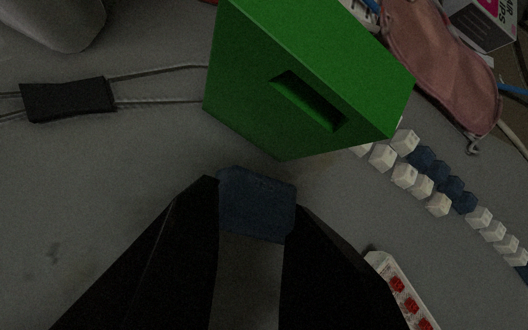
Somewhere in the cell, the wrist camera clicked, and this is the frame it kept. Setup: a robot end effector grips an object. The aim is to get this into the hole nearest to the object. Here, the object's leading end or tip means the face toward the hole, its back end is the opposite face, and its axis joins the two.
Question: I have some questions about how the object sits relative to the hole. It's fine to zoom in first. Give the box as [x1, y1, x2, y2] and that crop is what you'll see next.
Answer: [160, 0, 440, 280]
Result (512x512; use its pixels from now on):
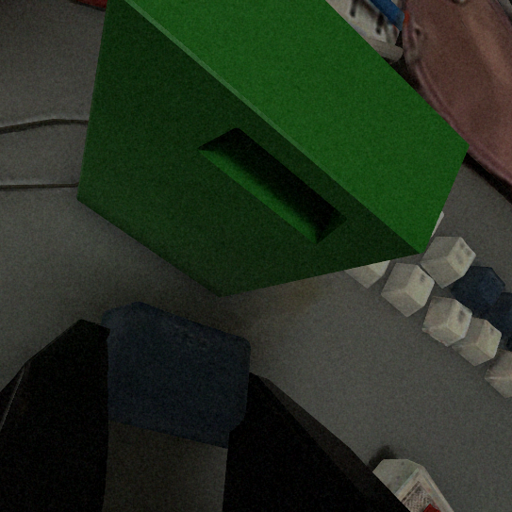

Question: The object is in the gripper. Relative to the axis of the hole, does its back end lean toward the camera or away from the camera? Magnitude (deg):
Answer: Toward, 15°

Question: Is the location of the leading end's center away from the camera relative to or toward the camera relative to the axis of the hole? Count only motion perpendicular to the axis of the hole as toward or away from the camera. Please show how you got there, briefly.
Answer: Leading end at (185, 324), hole at (275, 188)
Gap along the axis ≈ 28.7 mm
Pushed straight in, it lands at (257, 200)
Its miss has a component of 19.3 px away from the camera
Scale that way ≈ 3.03 px/mm
Offset = 19.3 / 3.03 = 6.4 mm
So: Away

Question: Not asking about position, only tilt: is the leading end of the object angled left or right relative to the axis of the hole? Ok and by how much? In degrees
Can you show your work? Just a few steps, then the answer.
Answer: Leading end at (185, 324)
10 mm back along its center line: (175, 378)
If it were straight, that would be at (157, 374)
The difference has a component of 18.3 px right
At about 5.91 px/mm, that's 18.3 / 5.91 = 3.1 mm
Its back end leans asin(3.1 / 10) = 18° that way, so its leading end points left
So: Left, 18°
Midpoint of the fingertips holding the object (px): (180, 360)
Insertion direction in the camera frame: [0.49, -0.84, 0.24]
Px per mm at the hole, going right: 5.5
